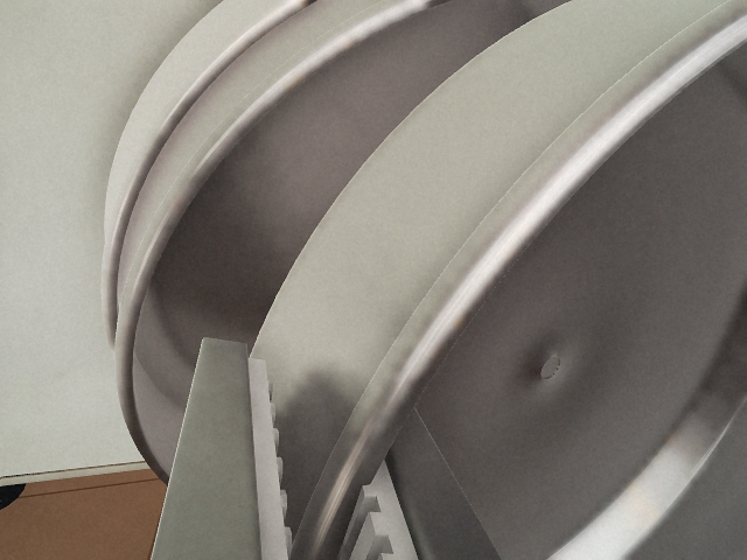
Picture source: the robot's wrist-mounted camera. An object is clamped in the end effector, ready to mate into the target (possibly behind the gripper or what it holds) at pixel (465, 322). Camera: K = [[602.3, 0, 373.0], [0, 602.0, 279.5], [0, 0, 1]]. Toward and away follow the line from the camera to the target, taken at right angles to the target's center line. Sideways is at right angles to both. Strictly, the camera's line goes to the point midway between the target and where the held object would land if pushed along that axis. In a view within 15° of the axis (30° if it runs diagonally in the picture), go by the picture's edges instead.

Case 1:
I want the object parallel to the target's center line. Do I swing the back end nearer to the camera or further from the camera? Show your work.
If it were straight, the object would be seen about 62° from end-on
It's seen about 58° from end-on
Its back end leans 62 - 58 = 4° nearer to the camera, so its leading end points further from the camera
=> further
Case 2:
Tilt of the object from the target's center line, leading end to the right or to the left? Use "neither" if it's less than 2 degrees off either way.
left
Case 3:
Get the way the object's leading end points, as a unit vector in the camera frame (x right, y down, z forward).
[-0.50, -0.41, 0.76]
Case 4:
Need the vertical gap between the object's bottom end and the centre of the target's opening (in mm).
21.8
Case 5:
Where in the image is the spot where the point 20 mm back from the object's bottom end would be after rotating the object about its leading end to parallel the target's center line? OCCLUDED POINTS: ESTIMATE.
(610, 433)
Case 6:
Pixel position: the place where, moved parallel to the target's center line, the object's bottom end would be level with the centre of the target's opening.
(488, 303)
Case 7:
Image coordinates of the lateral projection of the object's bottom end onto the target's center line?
(519, 385)
